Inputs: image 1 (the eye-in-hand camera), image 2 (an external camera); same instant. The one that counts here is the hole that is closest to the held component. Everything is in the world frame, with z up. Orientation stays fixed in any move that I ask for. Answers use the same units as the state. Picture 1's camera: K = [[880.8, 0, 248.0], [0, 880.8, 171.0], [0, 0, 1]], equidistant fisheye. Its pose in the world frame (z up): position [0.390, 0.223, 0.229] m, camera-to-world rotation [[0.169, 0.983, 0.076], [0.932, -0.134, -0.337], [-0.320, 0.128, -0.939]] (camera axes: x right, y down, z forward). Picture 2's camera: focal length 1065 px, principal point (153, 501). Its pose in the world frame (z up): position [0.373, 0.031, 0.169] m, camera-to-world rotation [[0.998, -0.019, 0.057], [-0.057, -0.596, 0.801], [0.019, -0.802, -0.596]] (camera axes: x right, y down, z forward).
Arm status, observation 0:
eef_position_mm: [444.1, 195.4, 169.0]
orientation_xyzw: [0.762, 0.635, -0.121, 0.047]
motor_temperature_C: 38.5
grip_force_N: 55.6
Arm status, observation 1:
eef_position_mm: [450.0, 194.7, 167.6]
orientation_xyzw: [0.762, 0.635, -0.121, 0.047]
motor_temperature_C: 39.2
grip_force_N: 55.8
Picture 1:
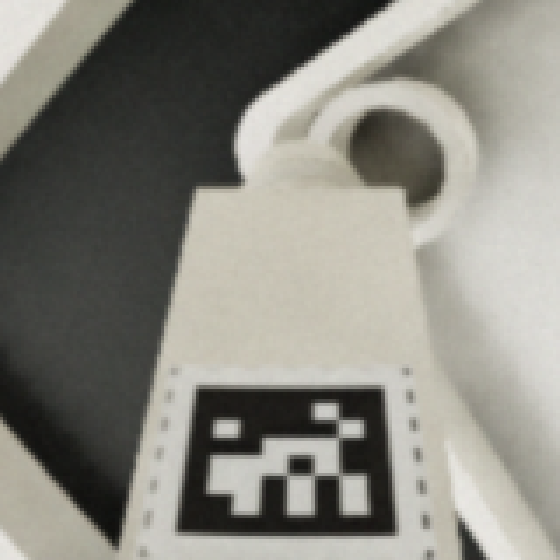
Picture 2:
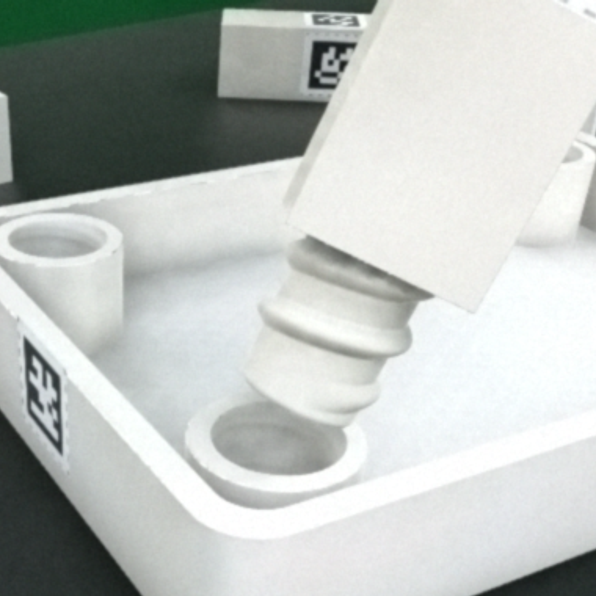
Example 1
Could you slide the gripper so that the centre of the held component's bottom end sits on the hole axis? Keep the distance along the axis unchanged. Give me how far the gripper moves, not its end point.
[0.7, 12.1, 0.0]
